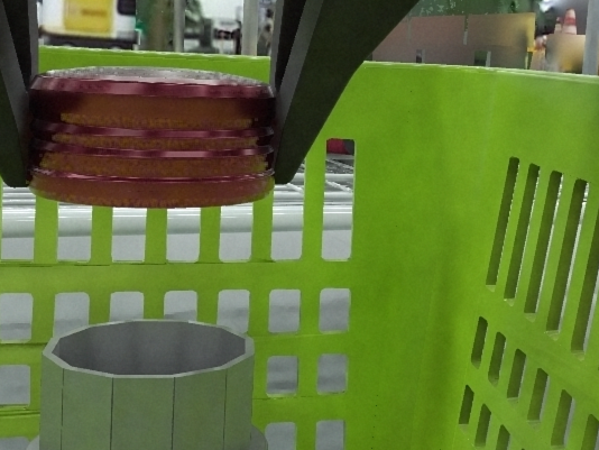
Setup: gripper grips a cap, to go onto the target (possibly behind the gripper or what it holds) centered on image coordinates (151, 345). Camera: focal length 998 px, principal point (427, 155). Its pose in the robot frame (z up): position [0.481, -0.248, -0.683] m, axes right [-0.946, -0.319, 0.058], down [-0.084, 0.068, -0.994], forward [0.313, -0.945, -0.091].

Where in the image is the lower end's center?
(152, 192)
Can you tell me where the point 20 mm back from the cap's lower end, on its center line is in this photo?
(157, 70)
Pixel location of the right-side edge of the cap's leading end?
(272, 195)
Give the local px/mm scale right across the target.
6.4
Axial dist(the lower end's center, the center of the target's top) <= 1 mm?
no
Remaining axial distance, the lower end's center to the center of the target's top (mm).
24 mm
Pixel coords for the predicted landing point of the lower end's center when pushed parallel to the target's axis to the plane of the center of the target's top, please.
(148, 337)
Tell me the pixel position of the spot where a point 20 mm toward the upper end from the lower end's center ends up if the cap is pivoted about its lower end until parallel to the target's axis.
(157, 70)
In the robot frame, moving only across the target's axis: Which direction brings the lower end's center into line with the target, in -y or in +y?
+y
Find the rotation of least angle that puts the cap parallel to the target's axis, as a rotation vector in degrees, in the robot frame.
[0, 0, 0]
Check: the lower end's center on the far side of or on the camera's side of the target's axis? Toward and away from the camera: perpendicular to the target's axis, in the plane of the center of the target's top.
far side
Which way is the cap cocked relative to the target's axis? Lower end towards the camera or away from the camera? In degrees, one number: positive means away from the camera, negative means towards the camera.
0
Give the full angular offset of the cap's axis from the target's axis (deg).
0 deg
